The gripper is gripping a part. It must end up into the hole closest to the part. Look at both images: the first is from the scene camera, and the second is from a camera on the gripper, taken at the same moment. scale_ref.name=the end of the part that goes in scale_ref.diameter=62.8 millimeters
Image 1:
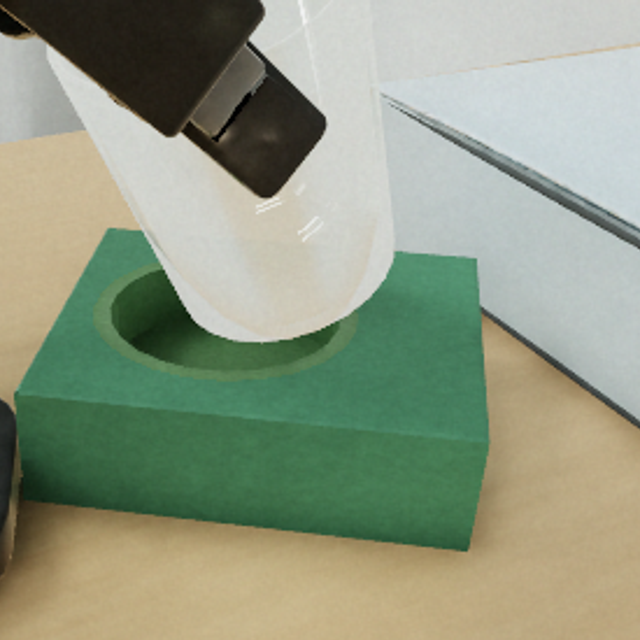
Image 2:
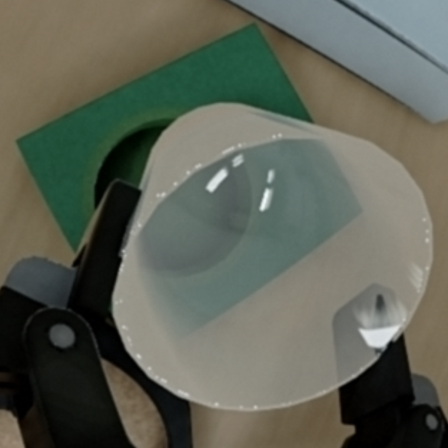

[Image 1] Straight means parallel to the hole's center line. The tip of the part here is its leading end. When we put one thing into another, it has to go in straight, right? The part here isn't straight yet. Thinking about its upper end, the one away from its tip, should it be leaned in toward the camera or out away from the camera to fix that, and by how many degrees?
Out away from the camera, 14 degrees.
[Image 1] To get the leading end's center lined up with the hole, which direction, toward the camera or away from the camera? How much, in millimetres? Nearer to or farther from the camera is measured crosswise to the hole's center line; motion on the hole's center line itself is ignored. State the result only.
Away, 4.5 mm
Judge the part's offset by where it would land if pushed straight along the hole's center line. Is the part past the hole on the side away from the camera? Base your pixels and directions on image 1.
No
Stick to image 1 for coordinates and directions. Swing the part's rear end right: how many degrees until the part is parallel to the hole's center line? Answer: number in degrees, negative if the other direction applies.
17
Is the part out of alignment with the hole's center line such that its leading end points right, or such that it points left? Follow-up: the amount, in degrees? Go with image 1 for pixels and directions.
Right, 17°
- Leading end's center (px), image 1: (285, 264)
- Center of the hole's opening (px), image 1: (225, 311)
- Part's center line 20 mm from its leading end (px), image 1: (267, 206)
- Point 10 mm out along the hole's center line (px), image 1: (226, 279)
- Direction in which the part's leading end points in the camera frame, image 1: [0.30, 0.63, 0.72]
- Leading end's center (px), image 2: (224, 181)
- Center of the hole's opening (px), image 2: (175, 197)
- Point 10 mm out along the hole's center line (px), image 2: (179, 197)
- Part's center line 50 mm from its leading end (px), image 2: (255, 237)
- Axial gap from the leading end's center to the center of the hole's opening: 17.7 mm
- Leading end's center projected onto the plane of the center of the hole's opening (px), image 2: (212, 183)
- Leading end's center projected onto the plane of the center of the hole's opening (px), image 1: (282, 321)
